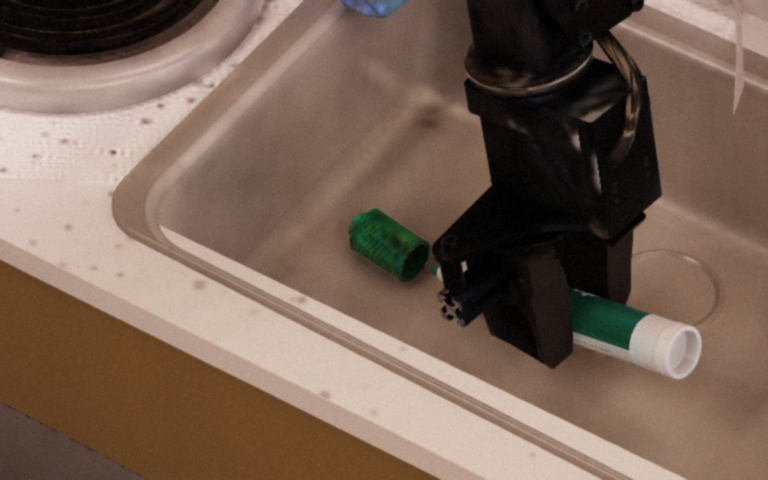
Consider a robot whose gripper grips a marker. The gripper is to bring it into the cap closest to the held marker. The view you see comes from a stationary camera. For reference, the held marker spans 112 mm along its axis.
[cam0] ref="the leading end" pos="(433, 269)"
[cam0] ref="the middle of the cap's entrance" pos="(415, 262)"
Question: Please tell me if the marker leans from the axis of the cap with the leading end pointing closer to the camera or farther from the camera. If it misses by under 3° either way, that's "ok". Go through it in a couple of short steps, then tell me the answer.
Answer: If it were straight, the marker would be seen about 64° from end-on
It's seen about 49° from end-on
Its rear end leans 64 - 49 = 15° closer to the camera, so its leading end points farther from the camera
Answer: farther
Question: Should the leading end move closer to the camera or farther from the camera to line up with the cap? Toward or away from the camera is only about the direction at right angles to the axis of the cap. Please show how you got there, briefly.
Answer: Leading end at (433, 269), cap at (415, 262)
Gap along the axis ≈ 7.1 mm
Pushed straight in, it lands at (418, 259)
Its miss has a component of 1.7 px farther from the camera
Scale that way ≈ 1.28 px/mm
Offset = 1.7 / 1.28 = 1.3 mm
Answer: closer
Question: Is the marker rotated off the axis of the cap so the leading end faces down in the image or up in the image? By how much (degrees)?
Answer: 11° down
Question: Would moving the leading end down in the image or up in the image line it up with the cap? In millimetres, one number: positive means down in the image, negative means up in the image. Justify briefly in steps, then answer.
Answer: Leading end at (433, 269), cap at (415, 262)
Gap along the axis ≈ 7.1 mm
Pushed straight in, it lands at (418, 259)
Its miss has a component of 4.1 px up in the image
Scale that way ≈ 2.87 px/mm
Offset = 4.1 / 2.87 = 1.4 mm
Answer: 1.4
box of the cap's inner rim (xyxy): [401, 244, 428, 279]
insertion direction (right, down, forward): [-0.75, -0.48, 0.46]
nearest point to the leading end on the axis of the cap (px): (430, 272)
